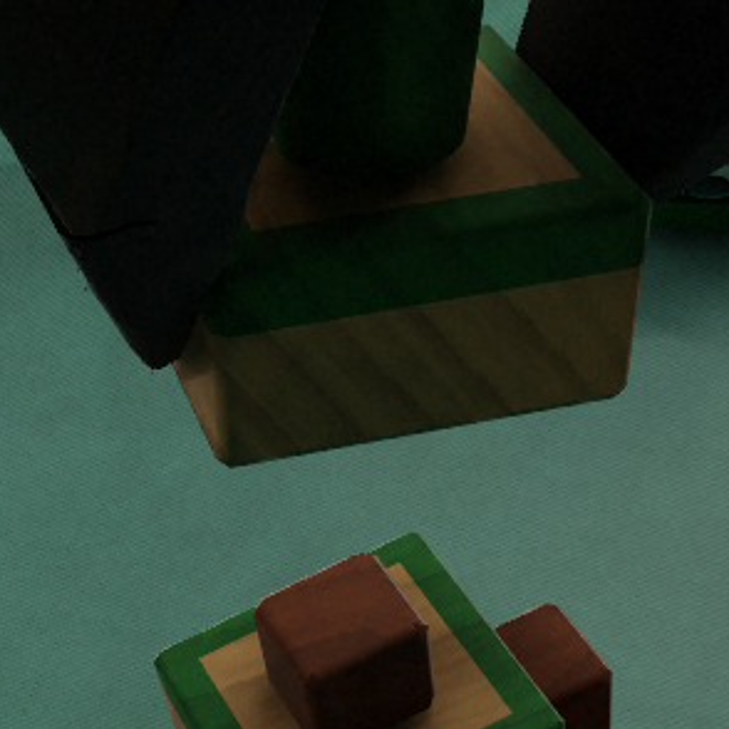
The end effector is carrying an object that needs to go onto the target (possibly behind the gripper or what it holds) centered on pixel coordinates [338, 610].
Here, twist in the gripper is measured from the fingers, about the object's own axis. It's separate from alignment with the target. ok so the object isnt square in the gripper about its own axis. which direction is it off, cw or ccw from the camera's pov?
cw
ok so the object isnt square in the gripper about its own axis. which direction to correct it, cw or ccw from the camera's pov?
ccw
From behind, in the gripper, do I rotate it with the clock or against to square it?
against
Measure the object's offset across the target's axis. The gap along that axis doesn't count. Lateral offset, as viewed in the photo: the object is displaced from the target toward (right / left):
Right
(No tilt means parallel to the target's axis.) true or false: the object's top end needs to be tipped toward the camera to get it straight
true
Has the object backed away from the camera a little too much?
No
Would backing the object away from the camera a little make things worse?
No
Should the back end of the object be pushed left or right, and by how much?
Left, 7.9°
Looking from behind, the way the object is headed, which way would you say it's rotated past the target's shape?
Clockwise.
